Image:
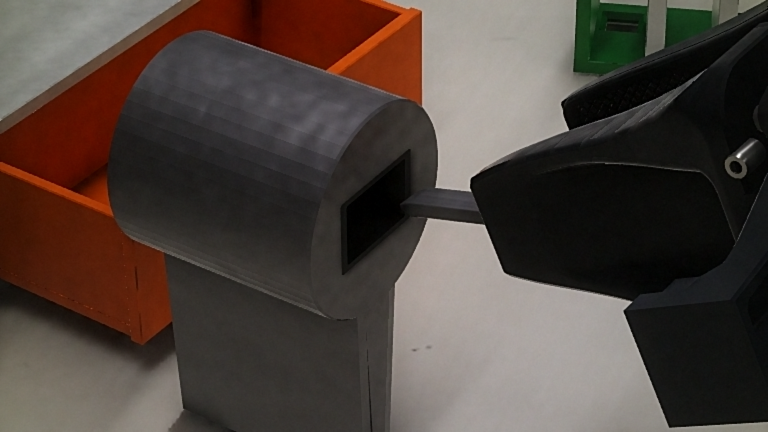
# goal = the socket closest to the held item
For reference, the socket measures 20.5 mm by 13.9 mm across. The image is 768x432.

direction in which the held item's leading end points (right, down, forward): [-0.80, -0.09, 0.59]
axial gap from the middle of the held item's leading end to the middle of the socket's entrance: 1.5 mm
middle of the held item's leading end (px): x=408, y=200

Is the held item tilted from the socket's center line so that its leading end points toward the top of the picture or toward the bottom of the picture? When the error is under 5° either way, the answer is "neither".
down

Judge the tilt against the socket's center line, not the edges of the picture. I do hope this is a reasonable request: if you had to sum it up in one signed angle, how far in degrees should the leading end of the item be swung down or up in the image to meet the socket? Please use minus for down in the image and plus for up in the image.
+11°
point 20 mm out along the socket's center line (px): x=462, y=243
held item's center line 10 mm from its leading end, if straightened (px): x=450, y=216
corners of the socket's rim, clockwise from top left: x=346, y=207, x=404, y=158, x=405, y=215, x=347, y=265

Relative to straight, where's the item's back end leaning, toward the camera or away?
It's leaning toward the camera.
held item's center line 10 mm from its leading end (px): x=449, y=205
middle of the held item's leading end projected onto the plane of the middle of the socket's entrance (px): x=402, y=198

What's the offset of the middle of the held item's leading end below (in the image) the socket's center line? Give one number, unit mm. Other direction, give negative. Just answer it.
-4.2

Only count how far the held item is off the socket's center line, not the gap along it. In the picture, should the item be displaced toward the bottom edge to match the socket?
Yes
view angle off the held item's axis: 54°
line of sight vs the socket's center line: 62°
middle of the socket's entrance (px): x=376, y=211

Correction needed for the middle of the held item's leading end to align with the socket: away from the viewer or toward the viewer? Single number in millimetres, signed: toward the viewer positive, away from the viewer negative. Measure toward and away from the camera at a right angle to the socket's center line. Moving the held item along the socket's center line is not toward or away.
8.4
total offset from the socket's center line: 9.4 mm
